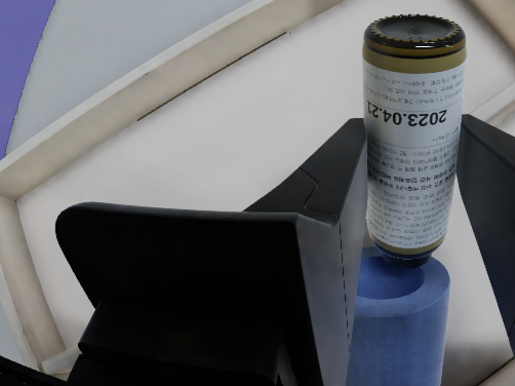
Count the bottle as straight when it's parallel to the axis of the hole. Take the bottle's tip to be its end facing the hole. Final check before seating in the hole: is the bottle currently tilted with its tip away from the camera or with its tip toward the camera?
It is tilted with its tip 20° away from the camera.

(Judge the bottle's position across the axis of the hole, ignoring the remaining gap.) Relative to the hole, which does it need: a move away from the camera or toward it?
toward

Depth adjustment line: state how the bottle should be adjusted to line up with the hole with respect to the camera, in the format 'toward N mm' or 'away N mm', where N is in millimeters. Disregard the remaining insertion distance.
toward 11 mm

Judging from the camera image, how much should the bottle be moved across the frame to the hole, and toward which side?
7 mm toward the left

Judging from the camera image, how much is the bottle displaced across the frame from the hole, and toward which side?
7 mm toward the right
